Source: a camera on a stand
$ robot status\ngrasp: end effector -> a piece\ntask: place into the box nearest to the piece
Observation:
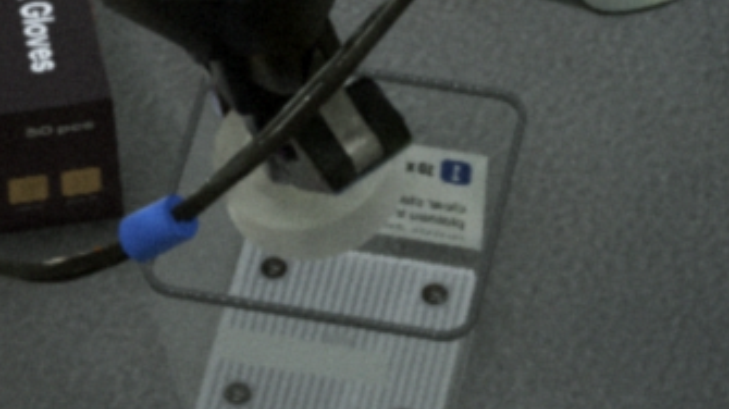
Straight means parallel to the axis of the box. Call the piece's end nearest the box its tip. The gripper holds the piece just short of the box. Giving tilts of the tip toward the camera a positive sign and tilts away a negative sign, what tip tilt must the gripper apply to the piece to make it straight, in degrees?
+11°
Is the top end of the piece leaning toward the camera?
Yes
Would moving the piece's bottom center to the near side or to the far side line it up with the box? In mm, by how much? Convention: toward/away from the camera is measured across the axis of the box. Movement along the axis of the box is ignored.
far side, 5.0 mm
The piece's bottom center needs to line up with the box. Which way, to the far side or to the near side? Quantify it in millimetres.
far side, 5.0 mm
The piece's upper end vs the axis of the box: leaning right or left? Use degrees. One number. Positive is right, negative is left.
-11
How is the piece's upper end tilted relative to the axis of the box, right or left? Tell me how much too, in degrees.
left, 11 deg
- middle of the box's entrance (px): [338, 187]
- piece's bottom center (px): [315, 181]
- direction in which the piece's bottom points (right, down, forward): [0.18, 0.48, 0.86]
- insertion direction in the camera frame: [-0.02, 0.65, 0.76]
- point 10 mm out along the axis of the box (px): [338, 165]
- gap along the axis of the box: 8.4 mm
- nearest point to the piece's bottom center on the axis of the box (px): [338, 168]
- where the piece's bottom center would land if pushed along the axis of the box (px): [315, 199]
